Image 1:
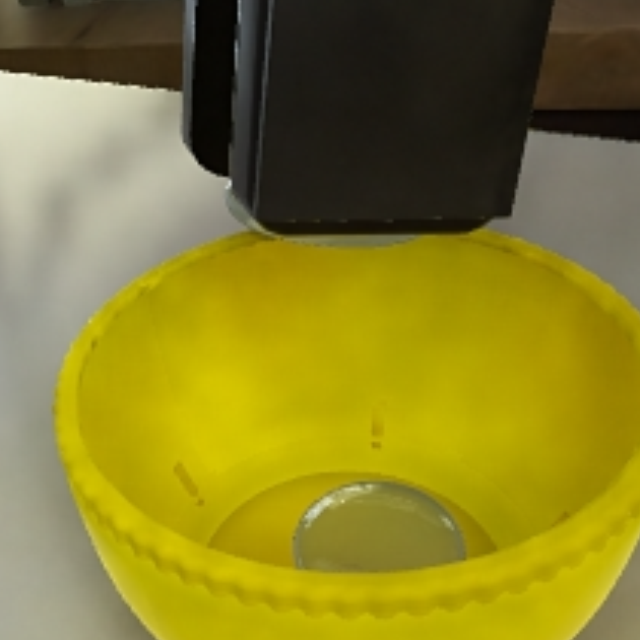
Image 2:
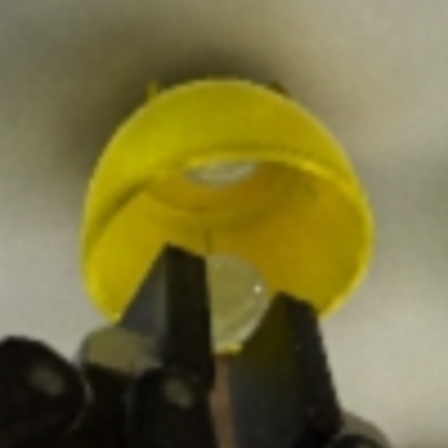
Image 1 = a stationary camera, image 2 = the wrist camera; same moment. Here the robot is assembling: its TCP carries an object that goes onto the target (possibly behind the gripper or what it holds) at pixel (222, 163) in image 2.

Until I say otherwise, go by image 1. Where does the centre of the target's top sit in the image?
(378, 517)
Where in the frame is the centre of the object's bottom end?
(330, 224)
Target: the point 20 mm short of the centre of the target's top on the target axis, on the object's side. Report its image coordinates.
(382, 382)
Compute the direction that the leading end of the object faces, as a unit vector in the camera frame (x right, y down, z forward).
[-0.04, 0.88, 0.48]
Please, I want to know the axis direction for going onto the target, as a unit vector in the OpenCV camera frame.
[0.13, 0.76, 0.63]
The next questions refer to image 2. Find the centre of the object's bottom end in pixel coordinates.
(214, 295)
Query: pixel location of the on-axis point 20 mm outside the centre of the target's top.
(235, 229)
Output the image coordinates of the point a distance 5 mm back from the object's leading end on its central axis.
(216, 311)
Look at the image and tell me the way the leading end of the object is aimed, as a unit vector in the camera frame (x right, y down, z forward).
[-0.16, -0.50, 0.85]
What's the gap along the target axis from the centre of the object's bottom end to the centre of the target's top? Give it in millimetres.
36.2 mm
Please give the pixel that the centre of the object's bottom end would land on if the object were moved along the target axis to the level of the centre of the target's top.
(193, 167)
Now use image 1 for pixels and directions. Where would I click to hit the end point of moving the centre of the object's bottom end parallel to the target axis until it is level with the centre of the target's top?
(335, 494)
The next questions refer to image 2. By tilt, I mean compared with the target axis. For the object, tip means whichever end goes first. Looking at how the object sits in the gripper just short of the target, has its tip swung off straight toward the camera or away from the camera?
Its tip has swung 15° away from the camera.
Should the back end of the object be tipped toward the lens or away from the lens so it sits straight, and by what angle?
Away from the lens, 15°
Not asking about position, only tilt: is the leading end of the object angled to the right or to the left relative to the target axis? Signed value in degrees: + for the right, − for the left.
1
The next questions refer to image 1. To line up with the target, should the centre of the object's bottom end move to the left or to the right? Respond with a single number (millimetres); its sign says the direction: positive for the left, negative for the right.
-5.0
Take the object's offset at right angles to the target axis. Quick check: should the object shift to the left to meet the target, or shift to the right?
It should shift to the right.
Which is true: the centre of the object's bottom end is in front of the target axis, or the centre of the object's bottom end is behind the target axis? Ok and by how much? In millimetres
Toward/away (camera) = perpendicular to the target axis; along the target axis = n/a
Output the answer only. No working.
3.6 mm behind
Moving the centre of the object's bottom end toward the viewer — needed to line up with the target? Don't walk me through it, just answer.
yes
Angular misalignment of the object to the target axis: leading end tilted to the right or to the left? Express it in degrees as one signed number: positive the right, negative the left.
-8
